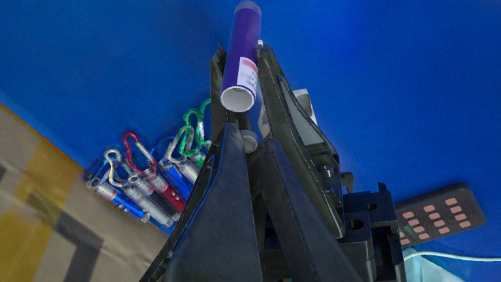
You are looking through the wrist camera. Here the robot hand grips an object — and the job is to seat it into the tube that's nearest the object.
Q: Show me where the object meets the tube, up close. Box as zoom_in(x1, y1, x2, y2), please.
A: zoom_in(190, 60, 290, 160)
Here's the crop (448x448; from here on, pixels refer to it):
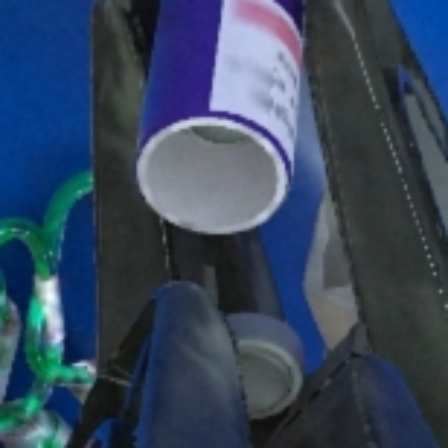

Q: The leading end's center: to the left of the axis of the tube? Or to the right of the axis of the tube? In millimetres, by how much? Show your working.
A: Leading end at (247, 353), tube at (212, 176)
Gap along the axis ≈ 16.7 mm
Pushed straight in, it lands at (258, 208)
Its miss has a component of 48.6 px to the right
Scale that way ≈ 12.25 px/mm
Offset = 48.6 / 12.25 = 4.0 mm
So: Right, 4.0 mm

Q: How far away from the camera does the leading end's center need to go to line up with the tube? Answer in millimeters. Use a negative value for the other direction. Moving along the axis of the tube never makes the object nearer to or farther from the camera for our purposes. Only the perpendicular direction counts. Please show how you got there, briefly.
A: Leading end at (247, 353), tube at (212, 176)
Gap along the axis ≈ 16.7 mm
Pushed straight in, it lands at (258, 208)
Its miss has a component of 28.0 px further from the camera
Scale that way ≈ 9.39 px/mm
Offset = 28.0 / 9.39 = 3.0 mm
So: -3.0

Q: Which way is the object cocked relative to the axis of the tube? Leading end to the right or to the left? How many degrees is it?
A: Left, 3°

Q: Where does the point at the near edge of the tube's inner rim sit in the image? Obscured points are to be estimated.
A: (216, 123)

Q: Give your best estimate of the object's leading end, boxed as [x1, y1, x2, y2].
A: [189, 310, 304, 394]

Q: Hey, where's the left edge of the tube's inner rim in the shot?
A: (145, 170)

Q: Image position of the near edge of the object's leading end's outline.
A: (251, 309)

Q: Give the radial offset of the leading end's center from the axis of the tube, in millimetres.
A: 5.0 mm
